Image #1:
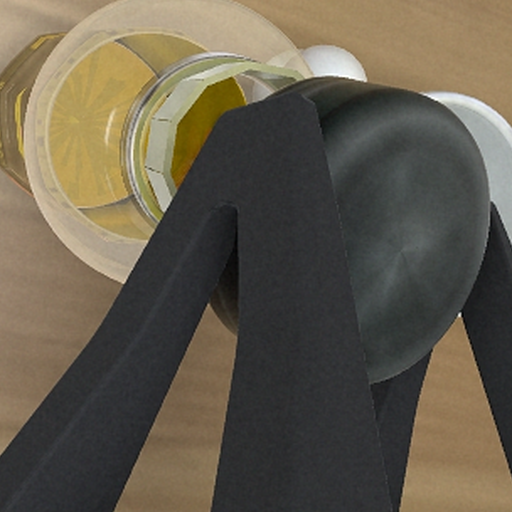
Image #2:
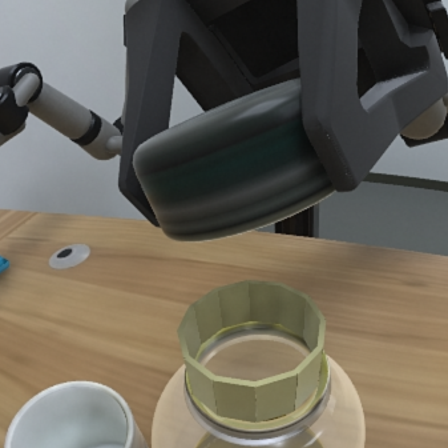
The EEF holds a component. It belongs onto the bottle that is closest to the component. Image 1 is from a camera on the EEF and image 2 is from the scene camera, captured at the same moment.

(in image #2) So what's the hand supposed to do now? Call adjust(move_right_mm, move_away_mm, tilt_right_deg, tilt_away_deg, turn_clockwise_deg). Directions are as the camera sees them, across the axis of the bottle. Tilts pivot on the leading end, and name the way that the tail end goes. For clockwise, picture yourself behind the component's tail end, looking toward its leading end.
adjust(-3.4, -5.7, 16, -9, 0)
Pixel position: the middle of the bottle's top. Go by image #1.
(258, 160)
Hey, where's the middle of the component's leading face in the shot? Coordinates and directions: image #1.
(312, 217)
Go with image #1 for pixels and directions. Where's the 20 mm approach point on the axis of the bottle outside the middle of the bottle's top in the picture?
(300, 170)
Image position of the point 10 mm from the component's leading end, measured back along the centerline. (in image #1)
(359, 234)
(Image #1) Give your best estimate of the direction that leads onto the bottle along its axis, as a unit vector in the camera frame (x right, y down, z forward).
[-0.35, -0.14, 0.93]
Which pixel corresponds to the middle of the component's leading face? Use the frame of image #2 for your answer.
(258, 190)
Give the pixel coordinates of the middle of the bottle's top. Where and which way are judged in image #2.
(251, 325)
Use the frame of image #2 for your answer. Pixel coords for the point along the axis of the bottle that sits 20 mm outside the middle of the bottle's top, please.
(246, 255)
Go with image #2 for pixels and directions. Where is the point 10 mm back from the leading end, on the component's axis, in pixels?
(239, 145)
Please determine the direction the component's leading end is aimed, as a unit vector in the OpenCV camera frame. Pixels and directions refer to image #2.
[0.41, 0.84, 0.36]
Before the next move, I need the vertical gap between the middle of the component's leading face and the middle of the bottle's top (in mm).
32
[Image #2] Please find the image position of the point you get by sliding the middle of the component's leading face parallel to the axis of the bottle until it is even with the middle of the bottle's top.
(265, 309)
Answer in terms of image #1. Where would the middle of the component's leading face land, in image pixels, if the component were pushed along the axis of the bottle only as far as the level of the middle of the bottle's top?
(242, 193)
